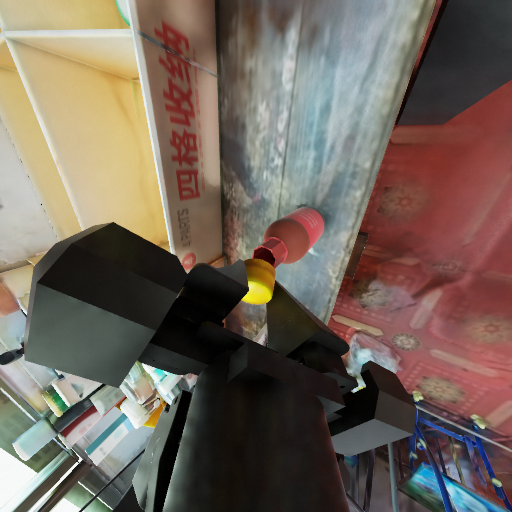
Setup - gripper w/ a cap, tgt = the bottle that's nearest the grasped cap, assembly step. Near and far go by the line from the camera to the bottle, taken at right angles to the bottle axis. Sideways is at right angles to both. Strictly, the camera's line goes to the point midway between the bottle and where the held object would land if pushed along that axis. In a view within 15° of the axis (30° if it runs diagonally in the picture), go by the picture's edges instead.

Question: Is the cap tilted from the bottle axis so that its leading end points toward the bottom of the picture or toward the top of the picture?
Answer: up

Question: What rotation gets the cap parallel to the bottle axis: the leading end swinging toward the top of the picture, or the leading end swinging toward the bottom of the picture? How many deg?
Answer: down, 26°

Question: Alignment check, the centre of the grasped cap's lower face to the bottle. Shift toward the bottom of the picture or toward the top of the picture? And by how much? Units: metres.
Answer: up, 0.004 m

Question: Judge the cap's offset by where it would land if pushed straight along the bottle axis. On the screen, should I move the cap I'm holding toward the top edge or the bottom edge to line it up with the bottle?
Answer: top

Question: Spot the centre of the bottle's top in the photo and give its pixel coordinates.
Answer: (263, 259)

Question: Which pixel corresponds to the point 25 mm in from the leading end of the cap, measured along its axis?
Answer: (251, 292)

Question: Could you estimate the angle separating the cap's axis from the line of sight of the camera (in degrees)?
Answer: 50°

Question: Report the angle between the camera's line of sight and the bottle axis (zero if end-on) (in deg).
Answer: 38°

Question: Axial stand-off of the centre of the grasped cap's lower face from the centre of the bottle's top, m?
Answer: 0.018 m

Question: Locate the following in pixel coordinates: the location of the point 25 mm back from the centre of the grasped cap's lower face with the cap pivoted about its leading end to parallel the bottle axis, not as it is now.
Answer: (242, 283)

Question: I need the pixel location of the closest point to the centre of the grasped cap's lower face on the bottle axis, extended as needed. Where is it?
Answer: (254, 266)

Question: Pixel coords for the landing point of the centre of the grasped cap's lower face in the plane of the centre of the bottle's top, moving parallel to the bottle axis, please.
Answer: (266, 262)
